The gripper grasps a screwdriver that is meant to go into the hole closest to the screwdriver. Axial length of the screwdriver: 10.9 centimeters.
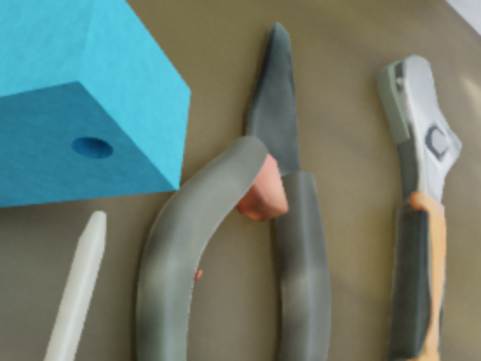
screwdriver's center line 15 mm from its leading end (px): (79, 289)
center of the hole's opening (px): (92, 148)
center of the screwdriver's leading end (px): (100, 214)

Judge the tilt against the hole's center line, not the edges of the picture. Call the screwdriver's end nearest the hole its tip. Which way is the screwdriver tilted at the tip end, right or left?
Right
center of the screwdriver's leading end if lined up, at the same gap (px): (74, 240)

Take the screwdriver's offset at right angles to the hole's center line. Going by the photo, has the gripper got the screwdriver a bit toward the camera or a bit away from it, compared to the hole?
A bit toward the camera, 15.1 mm.

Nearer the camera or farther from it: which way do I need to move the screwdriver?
Farther from it.
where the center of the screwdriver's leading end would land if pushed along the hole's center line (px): (117, 115)
